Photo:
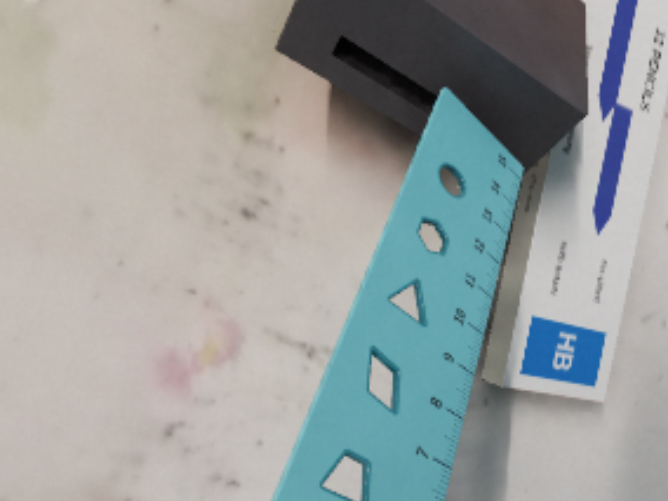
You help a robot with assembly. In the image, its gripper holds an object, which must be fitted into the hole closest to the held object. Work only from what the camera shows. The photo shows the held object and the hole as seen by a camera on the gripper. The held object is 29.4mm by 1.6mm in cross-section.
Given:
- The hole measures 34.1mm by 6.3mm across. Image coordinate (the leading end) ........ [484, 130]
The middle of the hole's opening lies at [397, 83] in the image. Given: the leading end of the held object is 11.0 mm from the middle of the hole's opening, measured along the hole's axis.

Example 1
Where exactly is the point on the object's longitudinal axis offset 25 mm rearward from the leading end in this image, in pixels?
[463, 196]
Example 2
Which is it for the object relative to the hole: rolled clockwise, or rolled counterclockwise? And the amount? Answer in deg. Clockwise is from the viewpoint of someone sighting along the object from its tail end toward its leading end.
11° clockwise
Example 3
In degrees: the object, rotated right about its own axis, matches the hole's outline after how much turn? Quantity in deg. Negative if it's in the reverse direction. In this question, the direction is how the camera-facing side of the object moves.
-11
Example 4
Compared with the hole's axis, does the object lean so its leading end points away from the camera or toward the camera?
Away
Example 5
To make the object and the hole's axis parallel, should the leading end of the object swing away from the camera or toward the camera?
Toward
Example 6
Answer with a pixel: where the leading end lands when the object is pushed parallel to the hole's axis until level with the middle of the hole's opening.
[488, 102]
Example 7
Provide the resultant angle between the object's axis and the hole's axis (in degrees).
7
